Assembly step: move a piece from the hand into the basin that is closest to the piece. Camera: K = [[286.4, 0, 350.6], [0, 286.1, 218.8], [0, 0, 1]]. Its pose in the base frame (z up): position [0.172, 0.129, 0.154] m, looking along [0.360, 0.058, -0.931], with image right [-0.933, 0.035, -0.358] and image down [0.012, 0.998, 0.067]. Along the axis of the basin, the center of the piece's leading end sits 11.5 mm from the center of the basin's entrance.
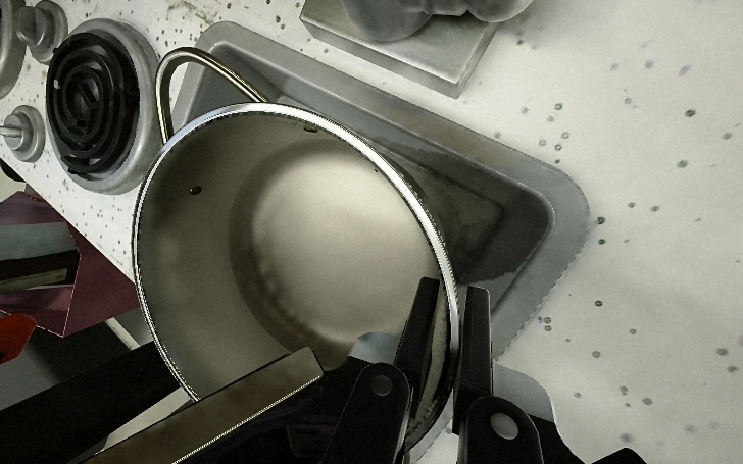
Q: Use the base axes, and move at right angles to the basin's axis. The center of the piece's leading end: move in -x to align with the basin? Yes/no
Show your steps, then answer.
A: Move down in the image ≈ -17.9 mm, along [-0.26, 0.97, 0.00]
Move away from the camera ≈ 27.2 mm, along [0.97, 0.26, 0.00]
x: -17.9 × -0.26 + 27.2 × 0.97 = 31.0 mm
Answer: No
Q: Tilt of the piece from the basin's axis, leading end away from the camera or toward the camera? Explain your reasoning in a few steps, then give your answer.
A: Leading end at [334, 252]
50 mm back along its center line: [276, 290]
If it were straight, that would be at [278, 275]
The difference has a component of 6.6 px away from the camera
At about 2.19 px/mm, that's 6.6 / 2.19 = 3.0 mm
Its rear end leans asin(3.0 / 50) = 3° that way, so its leading end points toward the camera
Answer: Toward
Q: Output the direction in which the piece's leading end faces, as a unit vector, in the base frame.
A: [-0.03, -0.12, -0.99]
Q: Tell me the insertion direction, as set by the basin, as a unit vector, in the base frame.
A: [0.00, 0.00, -1.00]
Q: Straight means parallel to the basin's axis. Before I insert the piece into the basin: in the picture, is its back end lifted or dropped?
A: Dropped
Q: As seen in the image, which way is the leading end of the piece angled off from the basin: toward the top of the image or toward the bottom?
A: top
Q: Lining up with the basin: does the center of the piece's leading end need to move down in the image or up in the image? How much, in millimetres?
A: Up, 17.9 mm
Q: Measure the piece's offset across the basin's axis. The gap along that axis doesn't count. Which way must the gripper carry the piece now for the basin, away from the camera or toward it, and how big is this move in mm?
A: Away from the camera, 27.2 mm.
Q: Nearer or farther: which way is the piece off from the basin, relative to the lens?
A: Nearer
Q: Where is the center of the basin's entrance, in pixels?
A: [295, 230]
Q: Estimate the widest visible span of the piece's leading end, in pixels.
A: 193 px
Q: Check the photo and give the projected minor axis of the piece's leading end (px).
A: 169 px
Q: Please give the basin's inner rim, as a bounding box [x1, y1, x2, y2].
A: [143, 36, 569, 454]
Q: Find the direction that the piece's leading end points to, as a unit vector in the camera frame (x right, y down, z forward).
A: [0.38, -0.18, 0.91]
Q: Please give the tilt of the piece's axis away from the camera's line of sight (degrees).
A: 31°
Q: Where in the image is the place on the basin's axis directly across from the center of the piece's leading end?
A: [284, 232]
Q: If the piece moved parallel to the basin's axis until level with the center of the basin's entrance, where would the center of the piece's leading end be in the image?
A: [342, 248]
